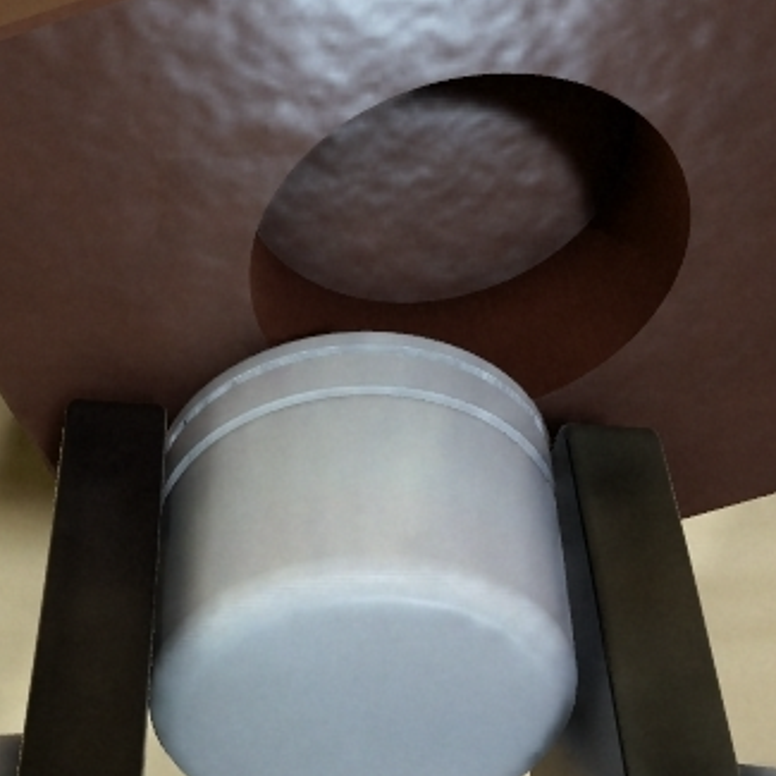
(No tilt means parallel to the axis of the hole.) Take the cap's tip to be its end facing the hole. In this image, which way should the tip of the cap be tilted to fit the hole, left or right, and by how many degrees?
Left, 4 degrees
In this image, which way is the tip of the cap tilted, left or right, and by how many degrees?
Right, 4 degrees
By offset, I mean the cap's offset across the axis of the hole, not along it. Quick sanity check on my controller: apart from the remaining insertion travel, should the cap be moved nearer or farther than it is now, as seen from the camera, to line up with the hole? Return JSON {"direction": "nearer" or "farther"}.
{"direction": "nearer"}
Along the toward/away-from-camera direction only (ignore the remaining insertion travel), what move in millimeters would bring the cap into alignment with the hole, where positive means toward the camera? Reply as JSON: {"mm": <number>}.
{"mm": 17.7}
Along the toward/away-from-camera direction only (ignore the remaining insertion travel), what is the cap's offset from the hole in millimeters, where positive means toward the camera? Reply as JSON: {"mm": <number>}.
{"mm": -17.7}
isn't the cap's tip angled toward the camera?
no
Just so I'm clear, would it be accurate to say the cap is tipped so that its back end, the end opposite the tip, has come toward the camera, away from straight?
Yes
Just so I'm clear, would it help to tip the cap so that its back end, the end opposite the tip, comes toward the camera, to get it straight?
No
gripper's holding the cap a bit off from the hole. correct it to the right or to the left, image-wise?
to the right
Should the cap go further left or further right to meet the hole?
right
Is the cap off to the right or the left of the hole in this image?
The left
